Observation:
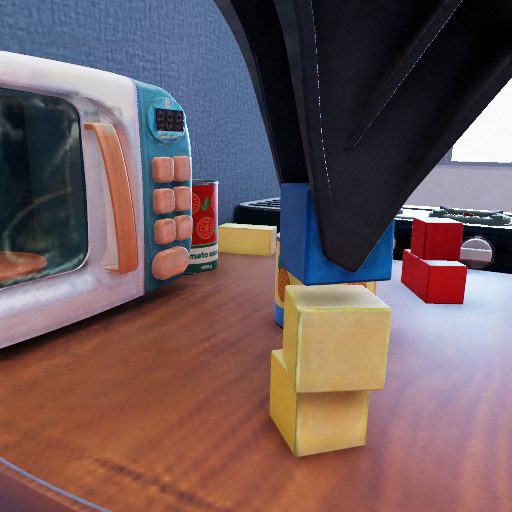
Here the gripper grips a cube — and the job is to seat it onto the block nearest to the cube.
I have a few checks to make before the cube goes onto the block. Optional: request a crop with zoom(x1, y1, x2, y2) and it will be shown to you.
zoom(240, 150, 430, 340)
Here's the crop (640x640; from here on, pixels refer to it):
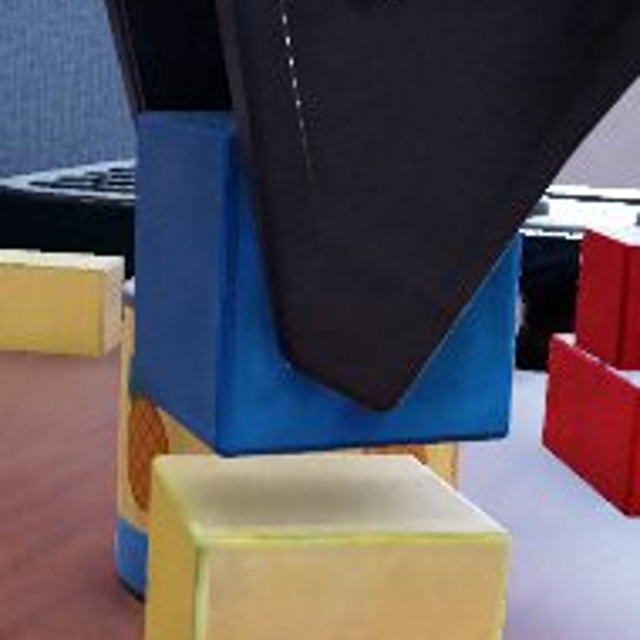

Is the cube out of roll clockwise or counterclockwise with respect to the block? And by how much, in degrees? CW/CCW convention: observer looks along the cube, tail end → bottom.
counterclockwise, 6°

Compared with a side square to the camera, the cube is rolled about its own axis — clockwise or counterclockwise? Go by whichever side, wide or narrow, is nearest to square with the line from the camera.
counterclockwise

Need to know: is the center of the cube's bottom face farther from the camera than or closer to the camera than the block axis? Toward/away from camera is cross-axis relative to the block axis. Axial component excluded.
closer

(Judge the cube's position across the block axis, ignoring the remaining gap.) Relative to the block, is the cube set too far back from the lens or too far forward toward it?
Too far forward toward the lens, 2.3 mm.
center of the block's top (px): [315, 490]
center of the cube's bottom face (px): [310, 413]
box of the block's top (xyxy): [143, 450, 517, 539]
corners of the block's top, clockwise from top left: [143, 453], [411, 450], [517, 533], [199, 539]
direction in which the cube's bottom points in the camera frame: [-0.01, 0.98, 0.21]
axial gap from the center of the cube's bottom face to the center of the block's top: 8.7 mm
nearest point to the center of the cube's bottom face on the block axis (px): [321, 408]
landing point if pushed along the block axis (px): [305, 496]
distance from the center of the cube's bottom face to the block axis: 2.6 mm
